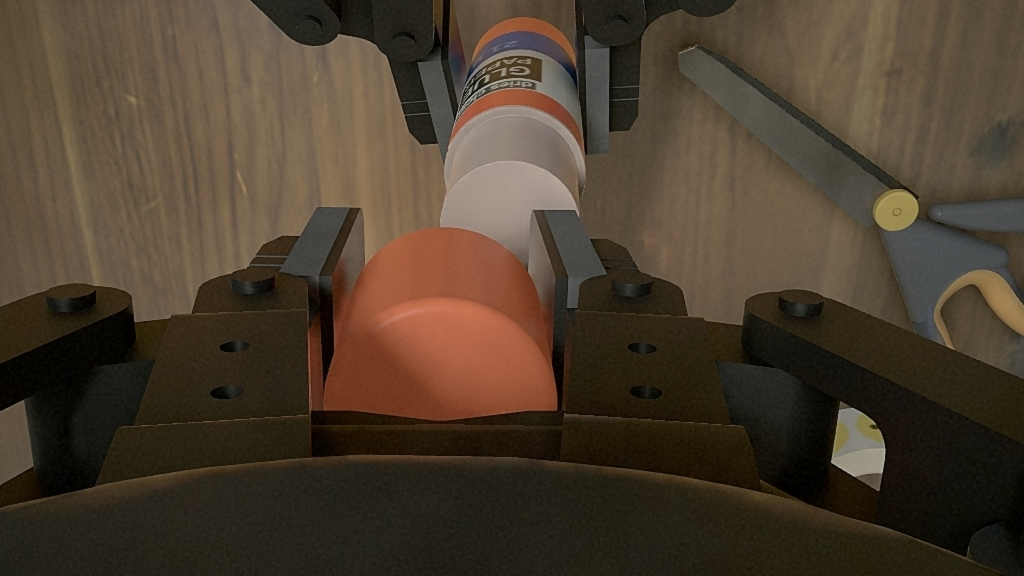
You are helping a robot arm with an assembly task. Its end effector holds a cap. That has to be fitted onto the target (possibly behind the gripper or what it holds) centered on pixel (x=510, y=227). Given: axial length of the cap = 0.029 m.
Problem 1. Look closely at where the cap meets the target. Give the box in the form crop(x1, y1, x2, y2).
crop(270, 50, 740, 520)
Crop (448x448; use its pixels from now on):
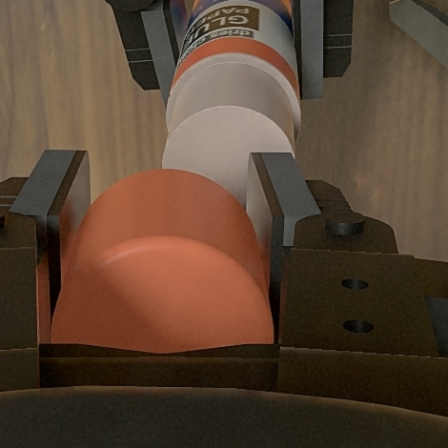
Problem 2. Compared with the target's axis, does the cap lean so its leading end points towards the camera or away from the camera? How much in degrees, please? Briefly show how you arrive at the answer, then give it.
Leading end at (167, 256)
20 mm back along its center line: (164, 313)
If it were straight, that would be at (152, 333)
The difference has a component of 20.1 px towards the camera
At about 6.51 px/mm, that's 20.1 / 6.51 = 3.1 mm
Its back end leans asin(3.1 / 20) = 9° that way, so its leading end points away from the camera
Answer: 9° away
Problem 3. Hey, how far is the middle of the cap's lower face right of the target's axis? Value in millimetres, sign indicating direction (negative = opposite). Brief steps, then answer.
Leading end at (167, 256), target at (228, 169)
Gap along the axis ≈ 32.4 mm
Pushed straight on, it lands at (184, 166)
Its miss has a component of 44.5 px left
Scale that way ≈ 5.63 px/mm
Offset = 44.5 / 5.63 = 7.9 mm
Answer: -7.9
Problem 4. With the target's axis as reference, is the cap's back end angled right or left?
Right
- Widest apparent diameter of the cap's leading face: 184 px
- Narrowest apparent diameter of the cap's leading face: 170 px
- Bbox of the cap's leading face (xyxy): [74, 168, 258, 339]
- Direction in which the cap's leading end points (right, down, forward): [-0.05, -0.33, 0.94]
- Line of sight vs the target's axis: 24°
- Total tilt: 10°
